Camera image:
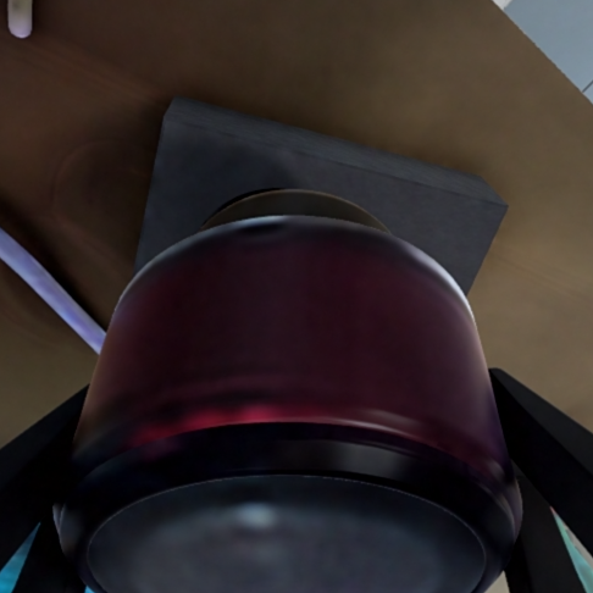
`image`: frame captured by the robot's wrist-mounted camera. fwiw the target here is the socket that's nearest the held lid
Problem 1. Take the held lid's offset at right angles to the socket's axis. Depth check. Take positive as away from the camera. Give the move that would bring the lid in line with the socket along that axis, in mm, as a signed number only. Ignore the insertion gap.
+19.9

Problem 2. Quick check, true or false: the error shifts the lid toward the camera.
True

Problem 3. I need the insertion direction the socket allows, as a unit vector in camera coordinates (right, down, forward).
[-0.06, -0.43, 0.90]

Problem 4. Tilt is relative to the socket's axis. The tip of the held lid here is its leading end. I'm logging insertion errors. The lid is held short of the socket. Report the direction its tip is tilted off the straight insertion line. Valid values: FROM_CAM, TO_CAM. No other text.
TO_CAM

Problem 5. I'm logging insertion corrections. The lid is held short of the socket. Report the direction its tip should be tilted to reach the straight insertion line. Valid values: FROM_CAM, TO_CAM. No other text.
FROM_CAM

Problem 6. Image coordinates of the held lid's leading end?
[295, 269]

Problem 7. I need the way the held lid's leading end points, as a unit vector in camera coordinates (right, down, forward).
[0.01, -0.64, 0.77]

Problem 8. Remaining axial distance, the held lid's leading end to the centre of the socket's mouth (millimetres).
38.1 mm

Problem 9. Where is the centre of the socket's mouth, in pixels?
[277, 267]

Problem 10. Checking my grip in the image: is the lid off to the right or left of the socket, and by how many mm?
Right, 4.7 mm

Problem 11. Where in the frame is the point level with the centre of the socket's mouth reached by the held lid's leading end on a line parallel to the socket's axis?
[288, 203]

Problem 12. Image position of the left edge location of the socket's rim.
[191, 274]

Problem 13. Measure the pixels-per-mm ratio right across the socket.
3.4

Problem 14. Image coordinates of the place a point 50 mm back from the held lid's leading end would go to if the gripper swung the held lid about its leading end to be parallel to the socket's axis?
[313, 428]
